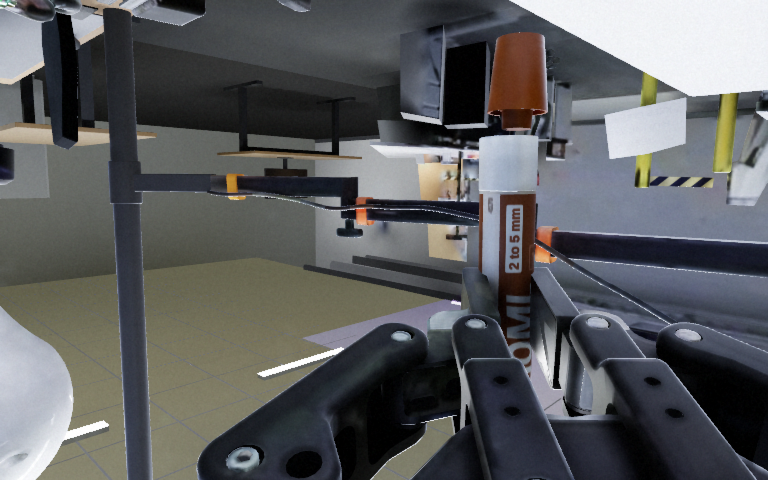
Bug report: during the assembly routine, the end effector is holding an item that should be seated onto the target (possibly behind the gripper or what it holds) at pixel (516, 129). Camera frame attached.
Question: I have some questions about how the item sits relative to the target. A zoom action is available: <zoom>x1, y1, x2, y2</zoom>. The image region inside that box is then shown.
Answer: <zoom>430, 110, 560, 240</zoom>
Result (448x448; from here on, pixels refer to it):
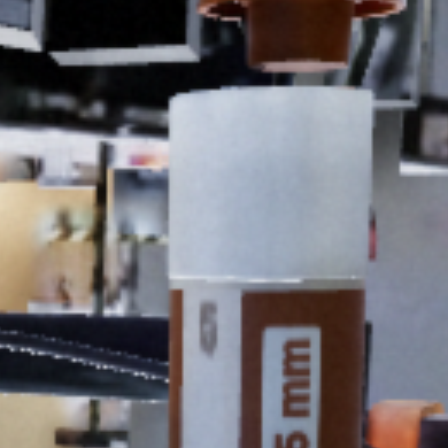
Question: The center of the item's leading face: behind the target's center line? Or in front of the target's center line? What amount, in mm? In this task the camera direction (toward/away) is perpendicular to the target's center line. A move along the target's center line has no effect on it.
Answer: Unclear from this view: probably between 15.0 mm in front and 2.0 mm in front. I'd look again from closer, or from another side.
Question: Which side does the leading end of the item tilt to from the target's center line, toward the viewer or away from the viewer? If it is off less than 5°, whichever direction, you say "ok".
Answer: ok
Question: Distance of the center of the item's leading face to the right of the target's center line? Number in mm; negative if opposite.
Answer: -2.3
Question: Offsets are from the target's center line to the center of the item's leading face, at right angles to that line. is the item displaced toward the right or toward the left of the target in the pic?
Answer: toward the left
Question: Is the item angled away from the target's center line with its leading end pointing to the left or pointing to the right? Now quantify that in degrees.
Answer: Left, 1.1°
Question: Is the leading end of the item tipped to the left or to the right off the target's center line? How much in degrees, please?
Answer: Left, 1.1°
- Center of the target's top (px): (297, 66)
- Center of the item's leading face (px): (270, 94)
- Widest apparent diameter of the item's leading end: 203 px
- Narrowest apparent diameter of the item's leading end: 16 px
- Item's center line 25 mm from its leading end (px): (264, 370)
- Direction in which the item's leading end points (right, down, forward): [-0.01, -0.99, -0.12]
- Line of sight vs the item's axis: 85.6°
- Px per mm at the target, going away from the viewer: 1.1
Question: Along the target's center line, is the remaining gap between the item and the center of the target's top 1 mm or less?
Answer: No
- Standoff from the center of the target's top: 3.0 mm
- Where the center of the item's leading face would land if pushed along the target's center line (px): (271, 60)
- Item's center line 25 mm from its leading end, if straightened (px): (259, 370)
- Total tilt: 1.1°
